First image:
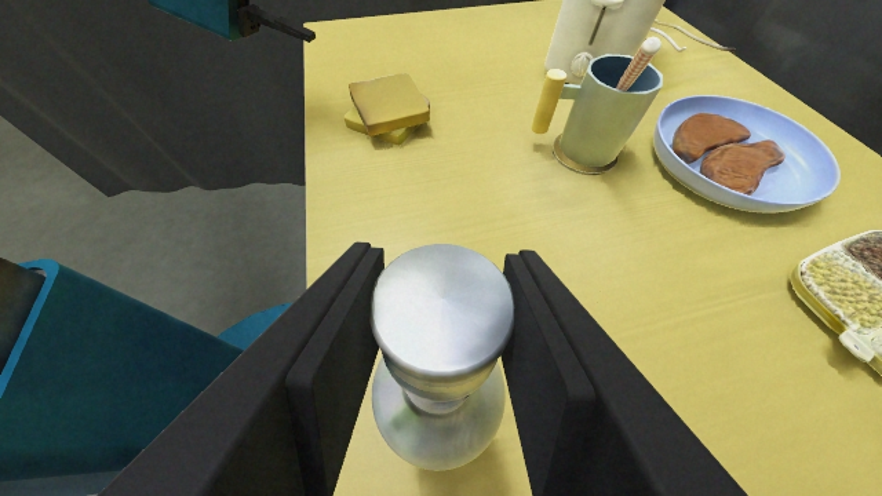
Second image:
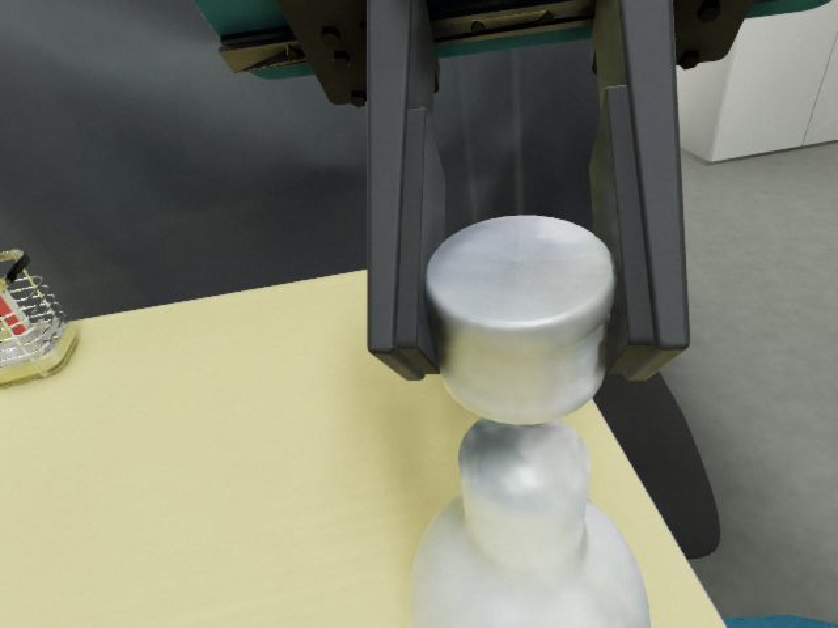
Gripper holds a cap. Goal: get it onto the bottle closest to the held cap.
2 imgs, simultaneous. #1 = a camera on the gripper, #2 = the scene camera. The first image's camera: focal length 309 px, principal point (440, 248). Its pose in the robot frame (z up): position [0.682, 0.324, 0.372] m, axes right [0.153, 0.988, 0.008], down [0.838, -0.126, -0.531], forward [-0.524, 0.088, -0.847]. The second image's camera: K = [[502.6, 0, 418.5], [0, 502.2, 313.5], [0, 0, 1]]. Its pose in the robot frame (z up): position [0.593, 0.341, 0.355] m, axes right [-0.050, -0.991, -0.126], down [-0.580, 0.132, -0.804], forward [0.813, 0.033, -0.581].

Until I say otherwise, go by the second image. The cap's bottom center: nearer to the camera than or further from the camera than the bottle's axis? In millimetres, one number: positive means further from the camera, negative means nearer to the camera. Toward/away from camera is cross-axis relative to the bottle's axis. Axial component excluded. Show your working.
Bottom at (519, 362), bottle at (522, 455)
Gap along the axis ≈ 26.0 mm
Pushed straight on, it lands at (520, 455)
Its miss has a component of 0.4 px further from the camera
Scale that way ≈ 3.88 px/mm
Offset = 0.4 / 3.88 = 0.1 mm
So: +0.1
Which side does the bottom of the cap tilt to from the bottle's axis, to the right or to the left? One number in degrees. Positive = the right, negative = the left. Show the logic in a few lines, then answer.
Bottom at (519, 362)
20 mm back along its center line: (517, 273)
If it were straight, that would be at (518, 267)
The difference has a component of 1.4 px to the left
At about 6.54 px/mm, that's 1.4 / 6.54 = 0.2 mm
Its tail end leans asin(0.2 / 20) = 1° that way, so its bottom points to the right
So: +1
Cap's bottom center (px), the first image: (440, 340)
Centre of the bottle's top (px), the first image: (438, 362)
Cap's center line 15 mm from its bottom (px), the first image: (441, 314)
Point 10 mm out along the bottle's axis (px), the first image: (438, 354)
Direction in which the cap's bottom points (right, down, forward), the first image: [-0.02, 0.60, 0.80]
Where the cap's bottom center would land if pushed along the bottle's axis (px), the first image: (439, 362)
